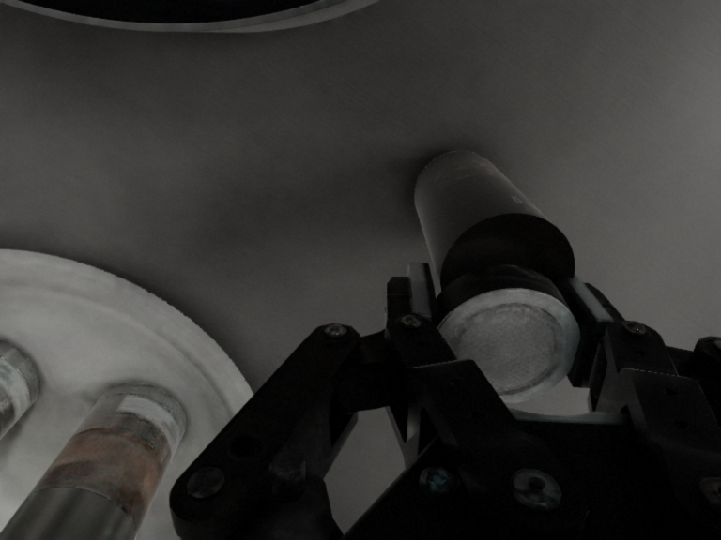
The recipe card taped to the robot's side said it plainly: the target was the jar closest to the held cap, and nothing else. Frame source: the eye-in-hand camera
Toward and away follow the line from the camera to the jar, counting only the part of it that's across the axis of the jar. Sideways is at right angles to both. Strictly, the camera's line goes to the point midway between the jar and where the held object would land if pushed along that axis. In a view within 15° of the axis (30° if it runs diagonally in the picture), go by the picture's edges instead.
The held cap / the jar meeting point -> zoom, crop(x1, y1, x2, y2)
crop(340, 150, 690, 500)
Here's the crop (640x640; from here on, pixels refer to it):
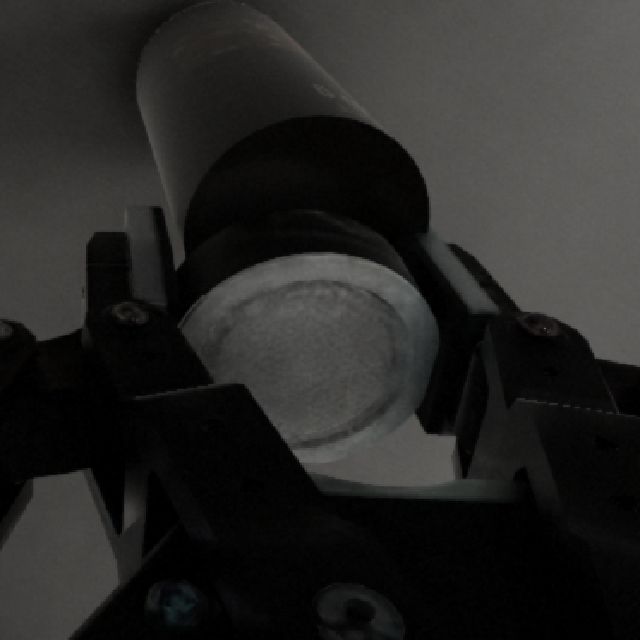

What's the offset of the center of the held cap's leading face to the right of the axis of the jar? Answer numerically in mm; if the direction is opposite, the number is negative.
-9.5

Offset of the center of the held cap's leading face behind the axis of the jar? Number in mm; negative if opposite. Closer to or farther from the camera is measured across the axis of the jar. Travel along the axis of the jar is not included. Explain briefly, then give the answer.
Leading end at (284, 318), jar at (305, 231)
Gap along the axis ≈ 8.8 mm
Pushed straight on, it lands at (271, 291)
Its miss has a component of 39.8 px away from the viewer
Scale that way ≈ 5.18 px/mm
Offset = 39.8 / 5.18 = 7.7 mm
Answer: 7.7

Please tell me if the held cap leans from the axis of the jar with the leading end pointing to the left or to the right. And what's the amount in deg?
Right, 3 degrees

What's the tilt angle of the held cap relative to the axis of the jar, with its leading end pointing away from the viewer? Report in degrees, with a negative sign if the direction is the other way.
-4

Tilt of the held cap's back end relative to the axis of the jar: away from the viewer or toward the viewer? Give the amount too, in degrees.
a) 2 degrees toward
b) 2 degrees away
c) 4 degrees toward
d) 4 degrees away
d

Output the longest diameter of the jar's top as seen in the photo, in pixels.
250 px

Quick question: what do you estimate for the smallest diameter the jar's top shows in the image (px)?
212 px

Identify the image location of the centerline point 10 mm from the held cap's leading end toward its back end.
(298, 357)

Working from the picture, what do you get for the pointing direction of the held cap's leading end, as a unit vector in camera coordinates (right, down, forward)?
[0.02, -0.50, 0.86]

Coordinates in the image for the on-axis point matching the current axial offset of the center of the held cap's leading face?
(320, 255)
